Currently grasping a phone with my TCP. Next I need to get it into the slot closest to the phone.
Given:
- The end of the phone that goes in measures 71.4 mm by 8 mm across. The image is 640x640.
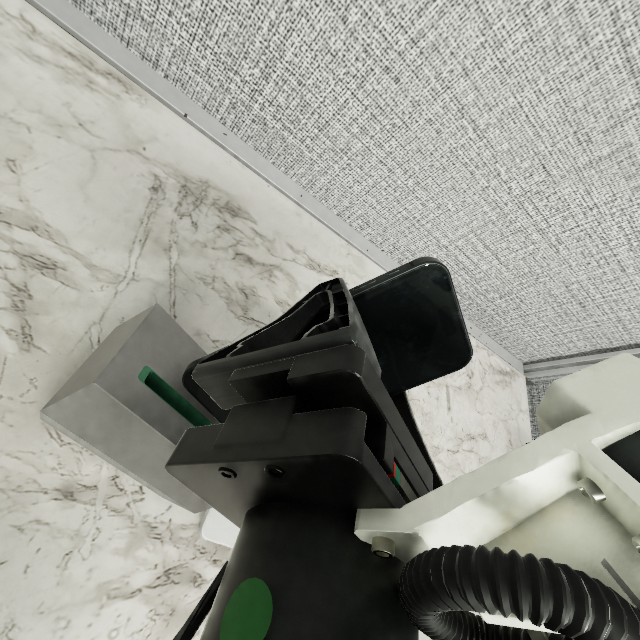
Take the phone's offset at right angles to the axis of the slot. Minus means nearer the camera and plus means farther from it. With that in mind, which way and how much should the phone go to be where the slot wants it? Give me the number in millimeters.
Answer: -10.4 mm
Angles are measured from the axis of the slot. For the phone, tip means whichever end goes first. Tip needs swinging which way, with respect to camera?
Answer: Away from the camera.
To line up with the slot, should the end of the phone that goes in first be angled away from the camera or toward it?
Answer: away
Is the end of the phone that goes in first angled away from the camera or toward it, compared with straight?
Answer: toward
